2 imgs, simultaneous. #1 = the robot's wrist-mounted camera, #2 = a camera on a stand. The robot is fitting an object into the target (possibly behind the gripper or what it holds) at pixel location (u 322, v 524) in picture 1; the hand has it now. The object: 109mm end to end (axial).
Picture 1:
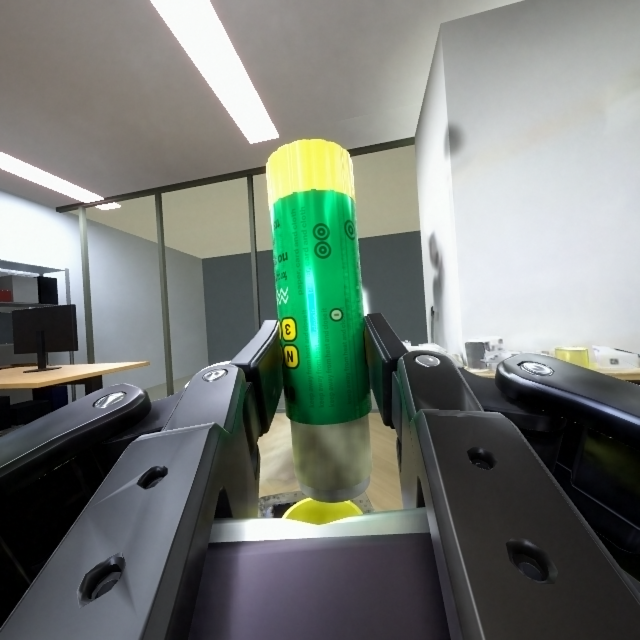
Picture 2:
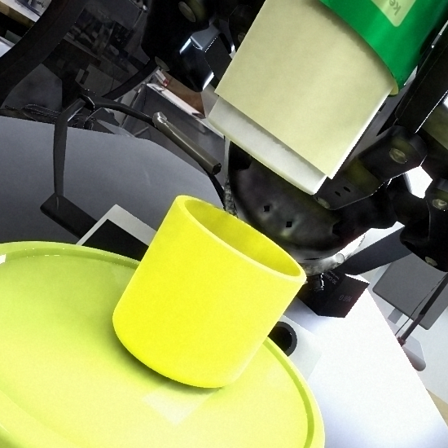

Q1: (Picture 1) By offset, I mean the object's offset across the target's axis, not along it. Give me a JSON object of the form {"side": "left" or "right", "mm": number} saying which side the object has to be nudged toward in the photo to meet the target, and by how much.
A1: {"side": "left", "mm": 5}
